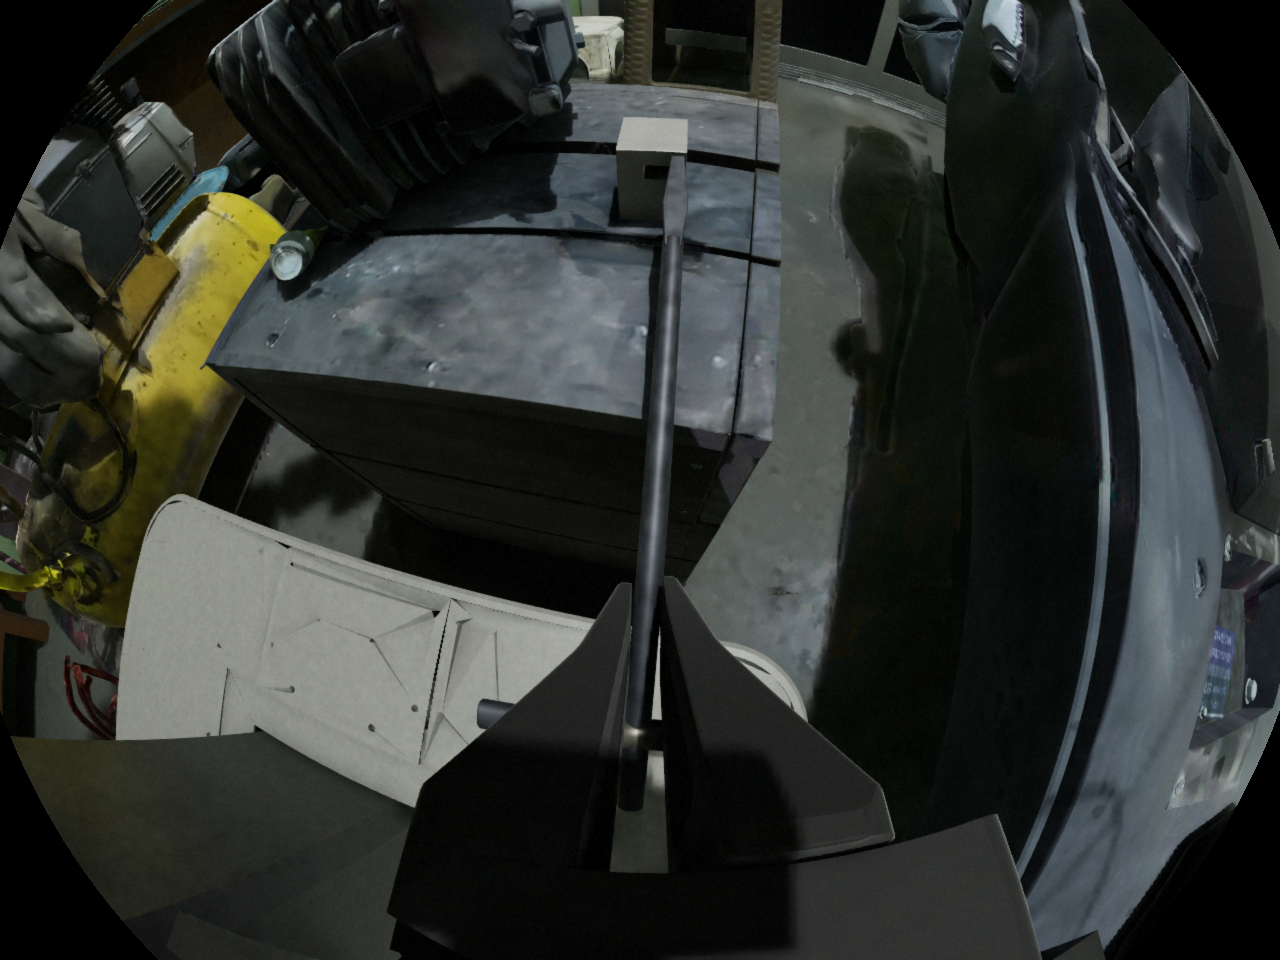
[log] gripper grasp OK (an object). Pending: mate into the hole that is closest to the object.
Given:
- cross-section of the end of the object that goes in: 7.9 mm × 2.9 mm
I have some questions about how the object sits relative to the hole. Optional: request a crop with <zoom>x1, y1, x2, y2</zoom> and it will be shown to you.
<zoom>620, 90, 750, 220</zoom>
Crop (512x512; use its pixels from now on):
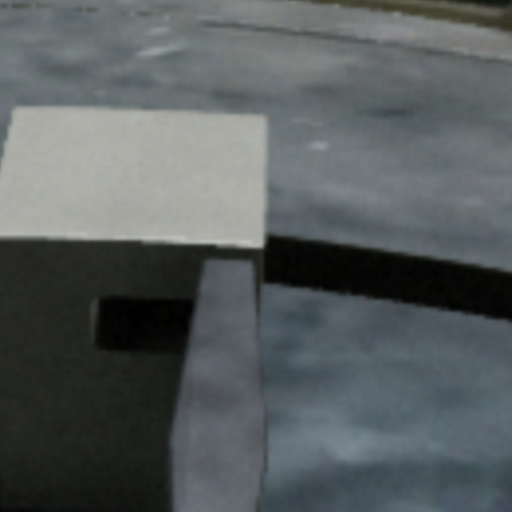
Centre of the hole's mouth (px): (150, 325)
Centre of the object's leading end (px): (228, 262)
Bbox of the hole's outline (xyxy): [91, 295, 210, 355]
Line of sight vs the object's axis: 37°
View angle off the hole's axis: 32°
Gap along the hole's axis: 4.2 mm
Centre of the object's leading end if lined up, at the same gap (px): (148, 345)
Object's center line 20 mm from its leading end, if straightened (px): (223, 365)
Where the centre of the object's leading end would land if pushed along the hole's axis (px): (229, 243)
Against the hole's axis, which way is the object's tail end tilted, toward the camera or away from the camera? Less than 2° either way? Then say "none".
Away
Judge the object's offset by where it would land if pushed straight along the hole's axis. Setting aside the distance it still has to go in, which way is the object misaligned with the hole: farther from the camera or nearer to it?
Nearer
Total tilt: 7°
